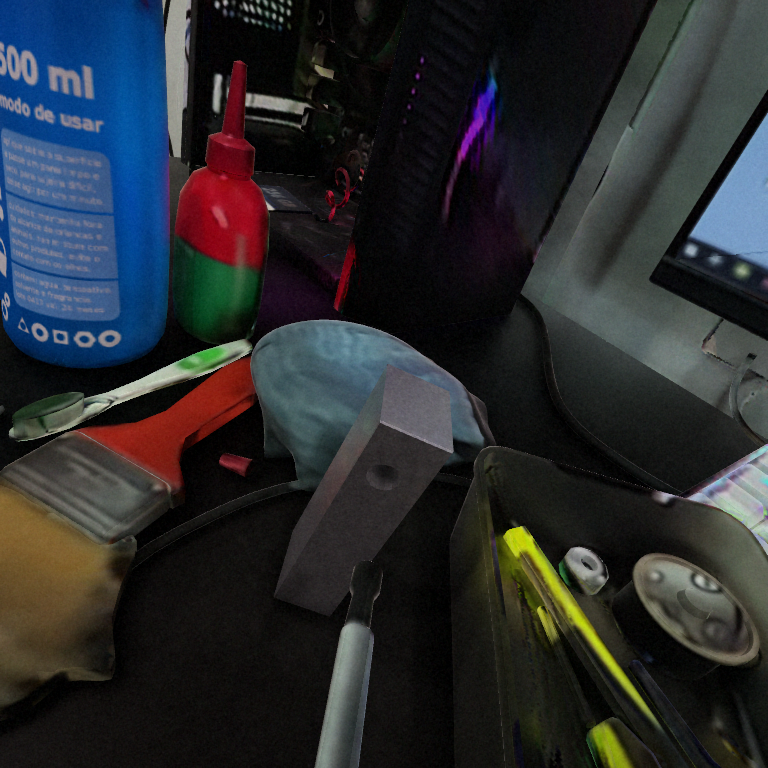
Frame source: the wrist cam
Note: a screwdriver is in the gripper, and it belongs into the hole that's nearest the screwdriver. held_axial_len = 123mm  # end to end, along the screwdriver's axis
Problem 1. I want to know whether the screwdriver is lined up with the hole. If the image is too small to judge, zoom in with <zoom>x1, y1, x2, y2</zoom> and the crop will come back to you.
<zoom>200, 400, 530, 730</zoom>
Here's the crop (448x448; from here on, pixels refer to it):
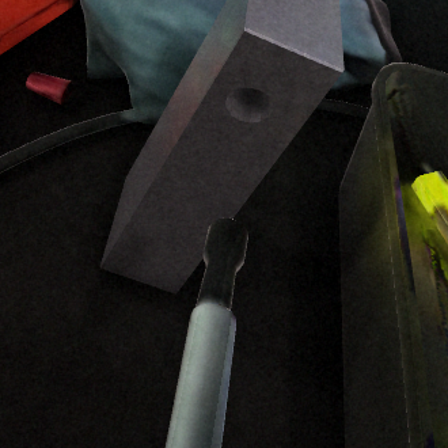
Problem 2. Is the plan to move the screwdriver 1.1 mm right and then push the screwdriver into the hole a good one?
No. Swing the screwdriver's tail end 5 degrees farther from the camera, pivoting on its leading end. Then make that move, and guide it straight in.
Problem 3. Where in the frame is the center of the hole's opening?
(249, 105)
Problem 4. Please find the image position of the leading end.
(228, 230)
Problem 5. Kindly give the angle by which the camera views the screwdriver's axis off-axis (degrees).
49 degrees
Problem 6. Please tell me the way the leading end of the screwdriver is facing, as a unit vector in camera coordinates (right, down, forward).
[0.10, -0.45, 0.89]
